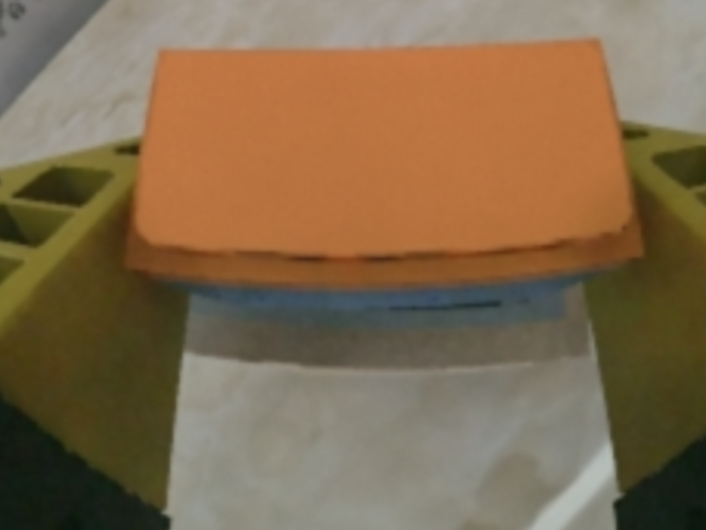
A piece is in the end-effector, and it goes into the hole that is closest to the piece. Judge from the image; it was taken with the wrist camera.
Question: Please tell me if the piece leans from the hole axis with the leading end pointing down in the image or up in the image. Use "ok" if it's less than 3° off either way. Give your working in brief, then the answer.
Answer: Leading end at (382, 231)
50 mm back along its center line: (382, 152)
If it were straight, that would be at (382, 155)
The difference has a component of 3.4 px up in the image
At about 7.72 px/mm, that's 3.4 / 7.72 = 0.4 mm
Its back end leans asin(0.4 / 50) = 0° that way
So: ok

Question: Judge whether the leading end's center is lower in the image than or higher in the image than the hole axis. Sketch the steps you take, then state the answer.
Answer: Leading end at (382, 231), hole at (367, 227)
Gap along the axis ≈ 7.9 mm
Pushed straight in, it lands at (382, 237)
Its miss has a component of 10.8 px down in the image
Scale that way ≈ 4.46 px/mm
Offset = 10.8 / 4.46 = 2.4 mm
So: Lower

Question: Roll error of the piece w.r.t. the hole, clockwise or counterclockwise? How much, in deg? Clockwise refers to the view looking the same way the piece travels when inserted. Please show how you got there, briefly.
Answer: Across its leading end, its midline runs from (225, 228) to (539, 220)
Matched to the hole, that would run from (226, 222) to (539, 226)
So it's rolled about 2° counterclockwise
So: 2° counterclockwise

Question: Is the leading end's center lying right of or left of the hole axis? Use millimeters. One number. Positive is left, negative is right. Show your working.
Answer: Leading end at (382, 231), hole at (367, 227)
Gap along the axis ≈ 7.9 mm
Pushed straight in, it lands at (382, 237)
Its miss has a component of 14.7 px right
Scale that way ≈ 4.72 px/mm
Offset = 14.7 / 4.72 = 3.1 mm
So: -3.1
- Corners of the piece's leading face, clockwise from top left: (231, 157), (530, 149), (546, 295), (220, 303)
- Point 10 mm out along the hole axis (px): (366, 217)
